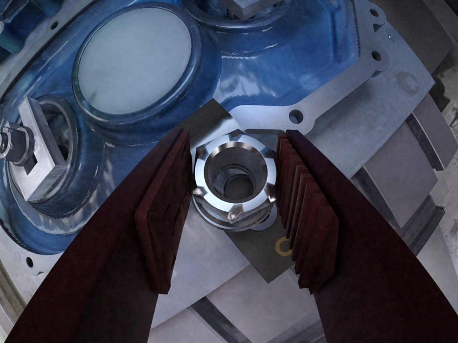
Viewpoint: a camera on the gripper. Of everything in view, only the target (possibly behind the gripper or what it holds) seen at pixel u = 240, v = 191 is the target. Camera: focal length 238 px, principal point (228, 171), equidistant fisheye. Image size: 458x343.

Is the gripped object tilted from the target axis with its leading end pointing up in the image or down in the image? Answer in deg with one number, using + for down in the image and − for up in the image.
12

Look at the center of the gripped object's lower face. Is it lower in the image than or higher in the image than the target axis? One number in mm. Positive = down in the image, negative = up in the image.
-1.3

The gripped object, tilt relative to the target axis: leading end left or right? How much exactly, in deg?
left, 2°

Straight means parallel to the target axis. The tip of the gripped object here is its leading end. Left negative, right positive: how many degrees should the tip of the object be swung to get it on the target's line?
2°

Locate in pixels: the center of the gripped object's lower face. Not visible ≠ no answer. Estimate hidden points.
(233, 188)

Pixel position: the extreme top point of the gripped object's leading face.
(233, 148)

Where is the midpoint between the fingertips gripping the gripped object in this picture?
(234, 161)

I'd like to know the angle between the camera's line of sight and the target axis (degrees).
3°

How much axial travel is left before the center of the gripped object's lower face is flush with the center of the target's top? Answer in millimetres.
Unclear from nearly end-on: roughly 2 to 13 mm. A side view would help.

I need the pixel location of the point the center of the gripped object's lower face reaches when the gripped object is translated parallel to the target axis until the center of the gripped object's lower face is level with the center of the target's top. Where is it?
(233, 188)

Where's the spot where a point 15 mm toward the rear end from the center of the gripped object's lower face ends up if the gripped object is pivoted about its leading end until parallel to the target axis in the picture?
(233, 189)
